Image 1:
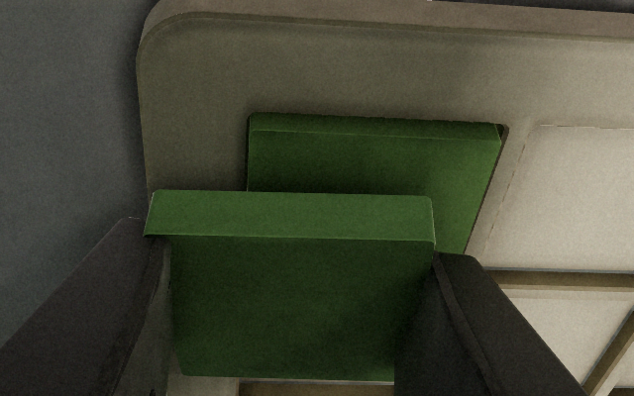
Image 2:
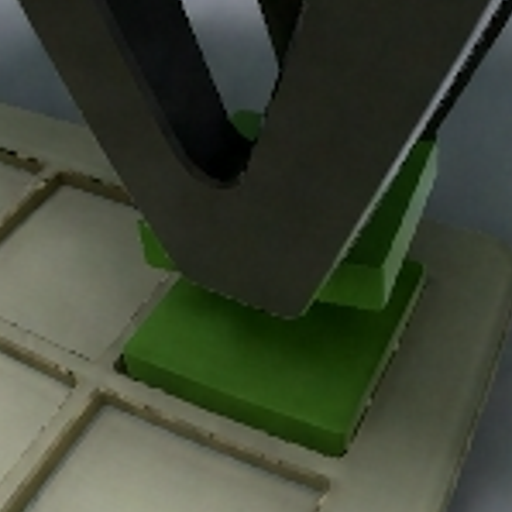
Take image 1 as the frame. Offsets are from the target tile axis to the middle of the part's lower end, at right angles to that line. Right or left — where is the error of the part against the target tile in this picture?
Left
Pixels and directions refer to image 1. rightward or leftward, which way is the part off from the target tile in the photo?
leftward
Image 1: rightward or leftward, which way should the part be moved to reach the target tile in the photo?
rightward
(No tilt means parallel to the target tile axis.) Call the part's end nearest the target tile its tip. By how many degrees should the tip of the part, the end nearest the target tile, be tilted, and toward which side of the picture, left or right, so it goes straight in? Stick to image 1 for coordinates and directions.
4° to the left
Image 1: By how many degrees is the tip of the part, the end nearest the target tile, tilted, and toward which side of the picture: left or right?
4° to the right
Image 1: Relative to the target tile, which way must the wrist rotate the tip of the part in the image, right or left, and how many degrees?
Left, 4 degrees
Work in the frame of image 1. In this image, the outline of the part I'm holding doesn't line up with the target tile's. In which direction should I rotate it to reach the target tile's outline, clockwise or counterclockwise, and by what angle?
Clockwise, 5°.
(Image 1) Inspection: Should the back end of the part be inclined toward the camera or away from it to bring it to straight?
The back end should be inclined 3° toward the camera.
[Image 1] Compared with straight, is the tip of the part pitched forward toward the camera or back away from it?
The tip is pitched forward toward the camera.
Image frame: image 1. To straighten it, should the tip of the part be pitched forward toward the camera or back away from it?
The tip should be pitched back away from the camera.
